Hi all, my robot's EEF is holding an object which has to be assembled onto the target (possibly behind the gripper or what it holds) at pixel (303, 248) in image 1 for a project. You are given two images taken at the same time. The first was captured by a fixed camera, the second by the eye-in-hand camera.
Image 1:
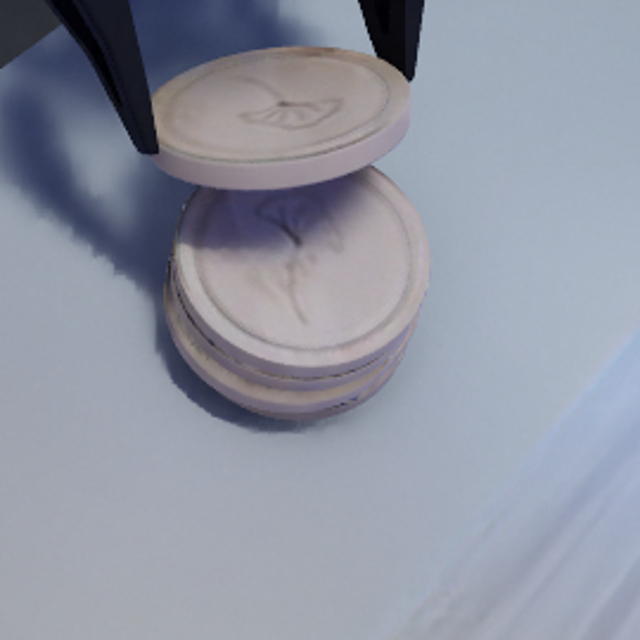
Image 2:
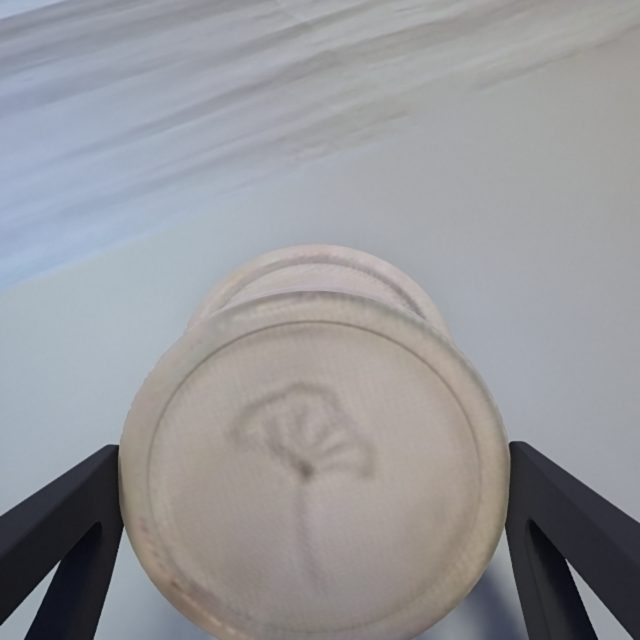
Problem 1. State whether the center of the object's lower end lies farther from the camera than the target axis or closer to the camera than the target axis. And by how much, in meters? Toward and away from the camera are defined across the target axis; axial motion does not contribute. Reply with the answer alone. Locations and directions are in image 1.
Farther, 0.025 m
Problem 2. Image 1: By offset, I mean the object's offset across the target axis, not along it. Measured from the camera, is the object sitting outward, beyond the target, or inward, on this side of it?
Outward
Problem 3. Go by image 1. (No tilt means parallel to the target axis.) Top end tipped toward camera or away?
away
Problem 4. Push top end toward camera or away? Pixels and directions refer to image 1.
toward
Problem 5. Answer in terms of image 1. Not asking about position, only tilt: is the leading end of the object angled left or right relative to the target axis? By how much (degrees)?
Right, 15 degrees
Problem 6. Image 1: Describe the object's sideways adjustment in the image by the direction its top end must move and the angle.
Right, 15°
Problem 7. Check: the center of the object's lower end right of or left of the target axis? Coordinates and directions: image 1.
Left
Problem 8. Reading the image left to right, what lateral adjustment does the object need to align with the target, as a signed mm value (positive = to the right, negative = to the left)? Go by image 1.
+16 mm
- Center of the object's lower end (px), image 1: (276, 126)
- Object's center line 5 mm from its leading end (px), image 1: (274, 110)
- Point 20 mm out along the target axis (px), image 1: (312, 214)
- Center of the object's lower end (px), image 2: (314, 469)
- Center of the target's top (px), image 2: (317, 368)
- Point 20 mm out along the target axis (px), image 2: (318, 345)
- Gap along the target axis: 0.024 m
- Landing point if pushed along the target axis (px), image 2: (314, 479)
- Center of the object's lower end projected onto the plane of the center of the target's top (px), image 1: (268, 171)
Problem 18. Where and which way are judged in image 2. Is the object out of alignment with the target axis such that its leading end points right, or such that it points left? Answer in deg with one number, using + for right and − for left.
+1
